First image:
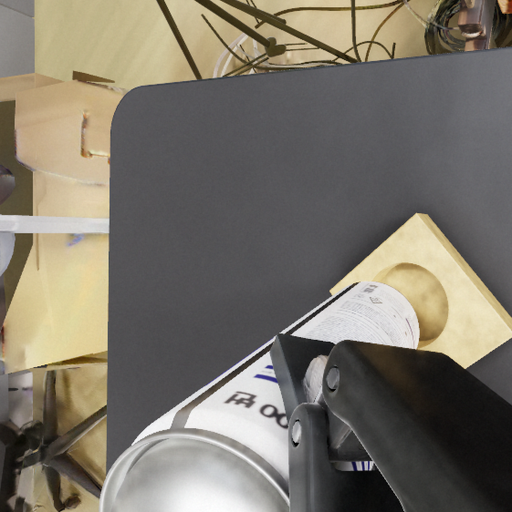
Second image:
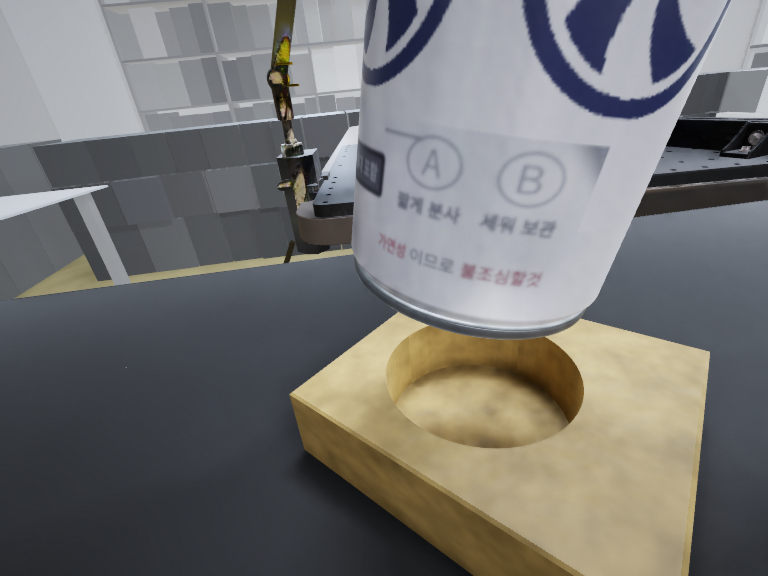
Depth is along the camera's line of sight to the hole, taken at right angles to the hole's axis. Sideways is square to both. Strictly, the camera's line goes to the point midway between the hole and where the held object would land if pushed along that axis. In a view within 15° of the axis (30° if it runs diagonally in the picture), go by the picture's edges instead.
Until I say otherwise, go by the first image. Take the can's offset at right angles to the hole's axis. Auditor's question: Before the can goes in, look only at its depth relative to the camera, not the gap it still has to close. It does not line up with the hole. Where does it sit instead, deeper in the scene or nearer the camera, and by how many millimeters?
Deeper in the scene, 9.9 mm

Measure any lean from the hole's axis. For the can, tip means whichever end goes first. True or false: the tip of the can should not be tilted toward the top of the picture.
True

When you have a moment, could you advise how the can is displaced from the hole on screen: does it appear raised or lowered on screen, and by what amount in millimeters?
Lowered, 2.1 mm

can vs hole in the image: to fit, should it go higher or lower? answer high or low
high

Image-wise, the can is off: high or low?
Low

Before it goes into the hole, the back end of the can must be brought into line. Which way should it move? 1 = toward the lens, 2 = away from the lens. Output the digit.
2

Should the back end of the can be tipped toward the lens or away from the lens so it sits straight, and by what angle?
Away from the lens, 7°

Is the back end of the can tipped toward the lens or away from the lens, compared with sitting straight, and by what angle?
Toward the lens, 7°
